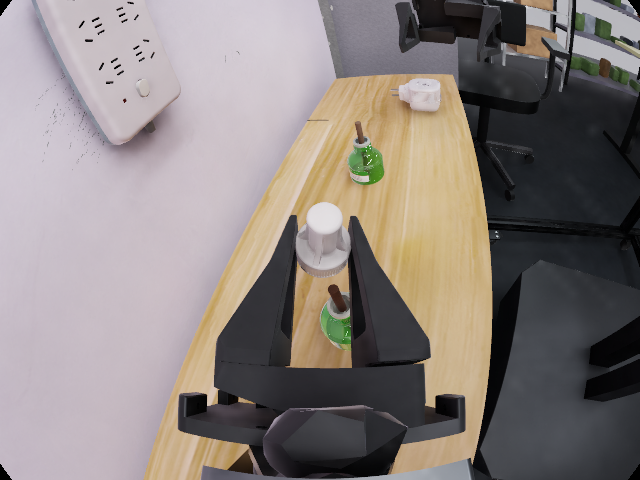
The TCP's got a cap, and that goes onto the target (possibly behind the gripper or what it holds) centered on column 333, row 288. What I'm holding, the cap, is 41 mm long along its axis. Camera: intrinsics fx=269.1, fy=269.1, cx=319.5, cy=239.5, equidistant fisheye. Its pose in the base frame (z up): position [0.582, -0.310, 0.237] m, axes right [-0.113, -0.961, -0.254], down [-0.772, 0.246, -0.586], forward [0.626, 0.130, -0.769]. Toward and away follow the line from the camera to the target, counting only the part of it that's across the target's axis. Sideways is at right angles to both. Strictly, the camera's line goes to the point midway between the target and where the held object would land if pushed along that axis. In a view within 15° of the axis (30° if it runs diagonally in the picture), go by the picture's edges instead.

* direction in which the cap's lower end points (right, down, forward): [-0.01, 0.40, 0.92]
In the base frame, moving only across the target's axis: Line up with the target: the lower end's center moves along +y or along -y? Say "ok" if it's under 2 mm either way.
+y
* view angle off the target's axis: 29°
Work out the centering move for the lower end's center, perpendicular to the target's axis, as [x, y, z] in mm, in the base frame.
[-4.1, 2.8, 0.0]
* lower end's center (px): [322, 252]
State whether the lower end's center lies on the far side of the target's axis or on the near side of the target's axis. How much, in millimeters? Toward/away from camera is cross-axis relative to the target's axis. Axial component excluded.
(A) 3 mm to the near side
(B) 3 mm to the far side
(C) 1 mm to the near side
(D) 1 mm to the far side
B
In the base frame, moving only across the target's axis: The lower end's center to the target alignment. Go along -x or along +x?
-x
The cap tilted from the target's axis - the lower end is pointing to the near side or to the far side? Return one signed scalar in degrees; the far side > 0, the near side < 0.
+18
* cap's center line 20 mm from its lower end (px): [323, 237]
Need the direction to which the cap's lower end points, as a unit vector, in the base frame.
[0.27, 0.23, -0.94]
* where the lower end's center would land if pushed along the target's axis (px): [336, 282]
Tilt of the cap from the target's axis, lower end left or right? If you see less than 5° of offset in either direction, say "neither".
left
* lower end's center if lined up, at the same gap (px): [318, 259]
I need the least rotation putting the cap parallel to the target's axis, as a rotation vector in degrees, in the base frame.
[-13, 16, 0]
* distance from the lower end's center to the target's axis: 5 mm
